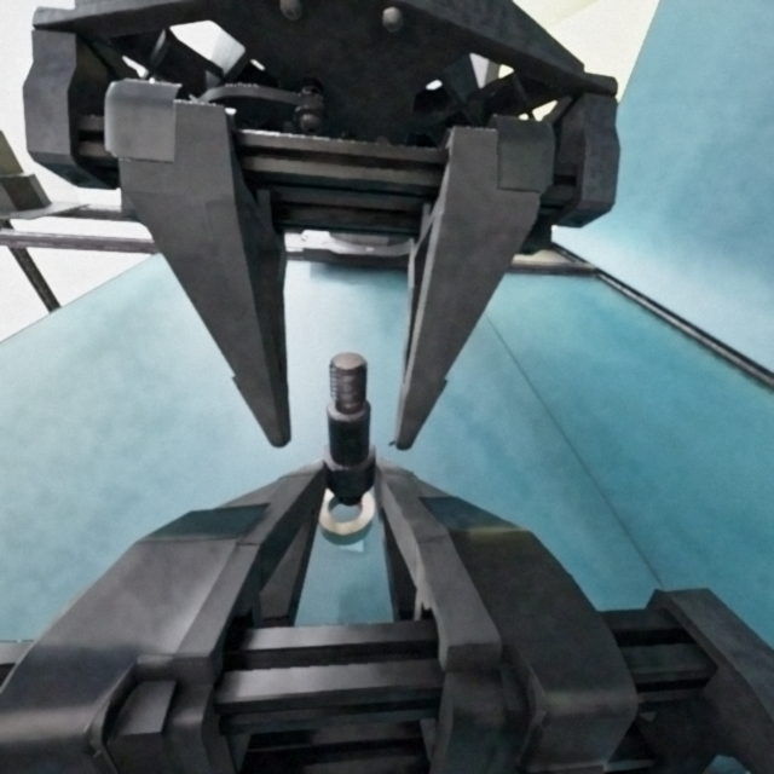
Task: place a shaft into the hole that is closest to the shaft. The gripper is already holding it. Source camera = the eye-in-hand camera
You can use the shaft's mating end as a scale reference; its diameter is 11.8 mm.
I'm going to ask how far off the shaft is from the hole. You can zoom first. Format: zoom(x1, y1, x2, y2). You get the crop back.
zoom(280, 410, 420, 550)
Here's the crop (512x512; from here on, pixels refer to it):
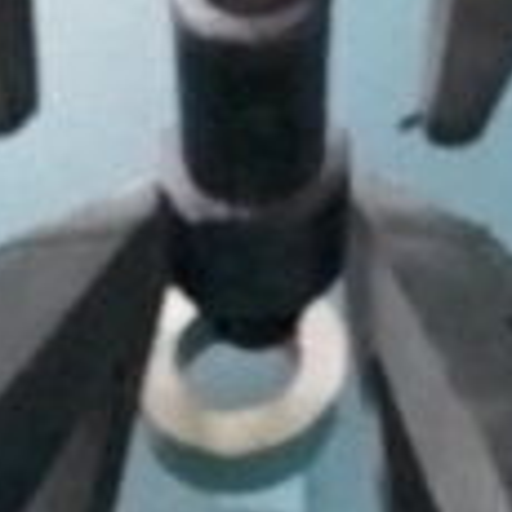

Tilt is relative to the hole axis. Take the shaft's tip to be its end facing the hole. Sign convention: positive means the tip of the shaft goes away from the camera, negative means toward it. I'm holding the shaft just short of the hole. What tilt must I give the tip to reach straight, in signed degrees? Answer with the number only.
4

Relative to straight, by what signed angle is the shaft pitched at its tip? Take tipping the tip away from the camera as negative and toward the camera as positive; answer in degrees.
+4°

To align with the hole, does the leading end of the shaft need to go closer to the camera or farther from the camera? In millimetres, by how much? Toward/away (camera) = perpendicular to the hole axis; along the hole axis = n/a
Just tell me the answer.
closer, 0.1 mm

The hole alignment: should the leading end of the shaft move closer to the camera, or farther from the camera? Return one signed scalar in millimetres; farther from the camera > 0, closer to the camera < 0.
-0.1

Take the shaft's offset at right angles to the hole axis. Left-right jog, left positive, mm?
1.8 mm

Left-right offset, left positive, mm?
-1.8 mm

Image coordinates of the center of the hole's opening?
x=239, y=351

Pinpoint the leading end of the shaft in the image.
x=254, y=314

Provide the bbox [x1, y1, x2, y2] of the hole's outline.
[173, 294, 303, 413]

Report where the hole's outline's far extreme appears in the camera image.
x=238, y=294

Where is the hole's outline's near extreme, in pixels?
x=239, y=413

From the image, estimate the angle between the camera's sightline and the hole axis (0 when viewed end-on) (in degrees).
31°

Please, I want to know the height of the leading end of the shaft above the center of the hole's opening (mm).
7.5 mm

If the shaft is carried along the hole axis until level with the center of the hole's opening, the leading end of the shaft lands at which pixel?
x=254, y=349
